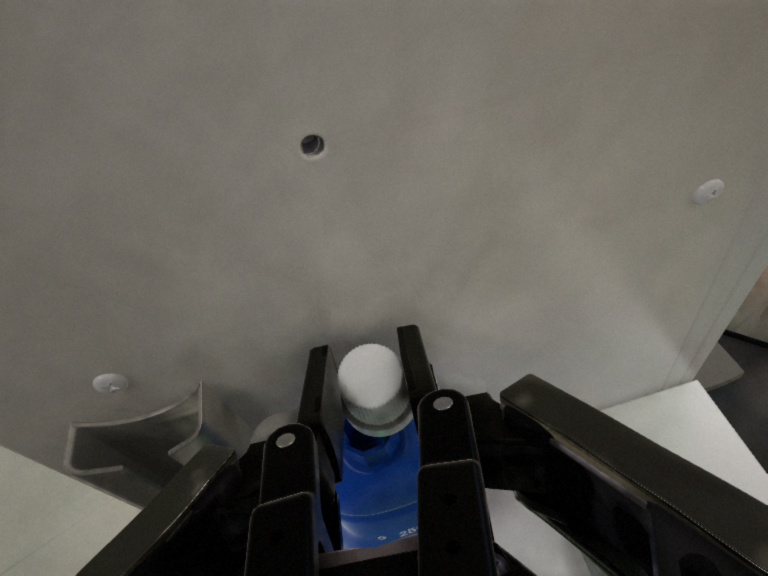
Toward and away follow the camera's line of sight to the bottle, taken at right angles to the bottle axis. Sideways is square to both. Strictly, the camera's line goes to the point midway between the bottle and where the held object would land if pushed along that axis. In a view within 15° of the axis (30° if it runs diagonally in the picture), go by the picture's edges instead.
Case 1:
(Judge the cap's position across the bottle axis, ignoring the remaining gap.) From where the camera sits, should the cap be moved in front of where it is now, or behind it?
in front
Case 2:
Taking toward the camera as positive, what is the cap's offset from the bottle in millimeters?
-1 mm
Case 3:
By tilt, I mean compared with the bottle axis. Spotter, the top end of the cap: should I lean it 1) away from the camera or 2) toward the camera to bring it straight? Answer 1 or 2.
1
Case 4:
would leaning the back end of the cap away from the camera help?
yes
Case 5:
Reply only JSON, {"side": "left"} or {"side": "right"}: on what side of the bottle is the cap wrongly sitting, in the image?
{"side": "right"}
